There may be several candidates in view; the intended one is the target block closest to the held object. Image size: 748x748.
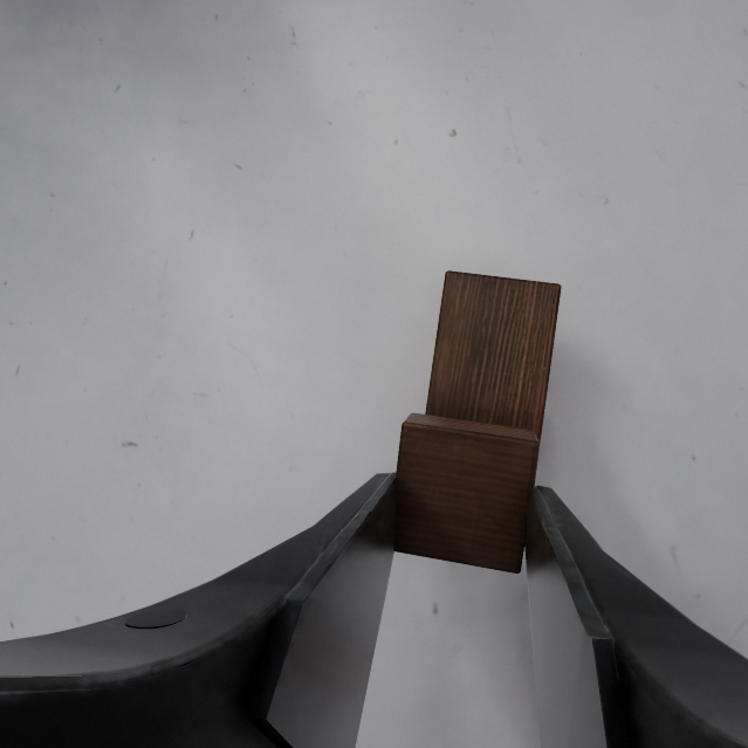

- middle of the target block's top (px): [487, 392]
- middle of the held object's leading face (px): [463, 480]
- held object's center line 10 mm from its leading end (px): [461, 492]
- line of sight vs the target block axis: 4°
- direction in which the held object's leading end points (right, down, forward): [0.16, -0.09, 0.98]
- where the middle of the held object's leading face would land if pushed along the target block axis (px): [462, 476]
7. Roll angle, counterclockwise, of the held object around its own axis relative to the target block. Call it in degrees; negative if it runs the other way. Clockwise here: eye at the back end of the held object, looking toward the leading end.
+1
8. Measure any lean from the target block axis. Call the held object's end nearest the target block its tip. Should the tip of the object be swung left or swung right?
It should be swung left.
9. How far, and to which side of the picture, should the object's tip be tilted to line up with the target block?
4° to the left
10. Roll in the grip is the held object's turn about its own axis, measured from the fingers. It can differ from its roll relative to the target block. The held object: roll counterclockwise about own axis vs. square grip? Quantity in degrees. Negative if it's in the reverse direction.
-6
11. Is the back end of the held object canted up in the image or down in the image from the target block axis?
down
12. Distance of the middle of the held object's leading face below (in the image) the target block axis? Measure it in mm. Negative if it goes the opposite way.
+22
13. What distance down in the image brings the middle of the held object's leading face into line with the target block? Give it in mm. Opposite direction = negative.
-22
